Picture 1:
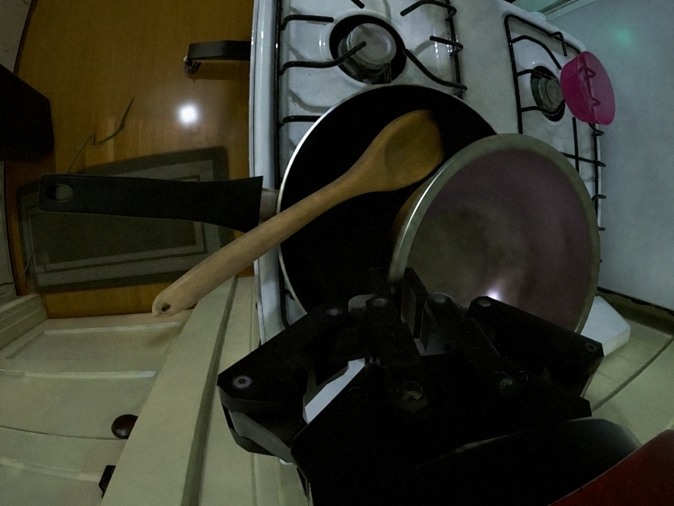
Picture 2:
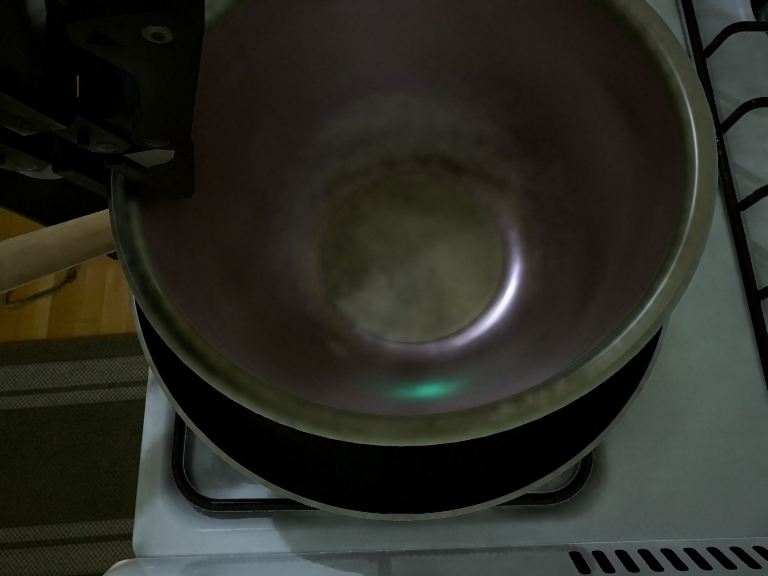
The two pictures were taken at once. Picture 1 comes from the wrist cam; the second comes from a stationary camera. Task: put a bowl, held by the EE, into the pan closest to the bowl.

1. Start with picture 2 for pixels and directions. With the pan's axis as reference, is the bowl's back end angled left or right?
Left
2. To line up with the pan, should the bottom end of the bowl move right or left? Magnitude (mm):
Left, 5 mm
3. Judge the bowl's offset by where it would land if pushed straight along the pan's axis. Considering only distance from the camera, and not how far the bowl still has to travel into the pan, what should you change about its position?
Move it farther from the camera
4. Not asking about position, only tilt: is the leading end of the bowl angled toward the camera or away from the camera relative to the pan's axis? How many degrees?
Toward, 0.7 deg
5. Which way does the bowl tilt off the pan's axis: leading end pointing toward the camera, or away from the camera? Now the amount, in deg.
Toward, 0.7 deg
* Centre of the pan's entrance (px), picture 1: (426, 226)
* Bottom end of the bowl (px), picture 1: (449, 260)
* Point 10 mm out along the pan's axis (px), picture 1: (431, 227)
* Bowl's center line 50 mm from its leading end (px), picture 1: (485, 272)
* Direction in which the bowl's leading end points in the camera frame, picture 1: [-0.20, -0.15, 0.97]
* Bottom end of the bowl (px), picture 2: (411, 255)
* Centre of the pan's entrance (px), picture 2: (400, 233)
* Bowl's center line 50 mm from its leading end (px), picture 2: (407, 200)
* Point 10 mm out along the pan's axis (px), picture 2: (400, 224)
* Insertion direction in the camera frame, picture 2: [0.02, 0.33, 0.94]
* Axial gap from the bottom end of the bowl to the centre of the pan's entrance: 34 mm
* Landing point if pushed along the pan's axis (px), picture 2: (409, 282)
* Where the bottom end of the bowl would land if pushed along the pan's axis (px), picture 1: (428, 254)
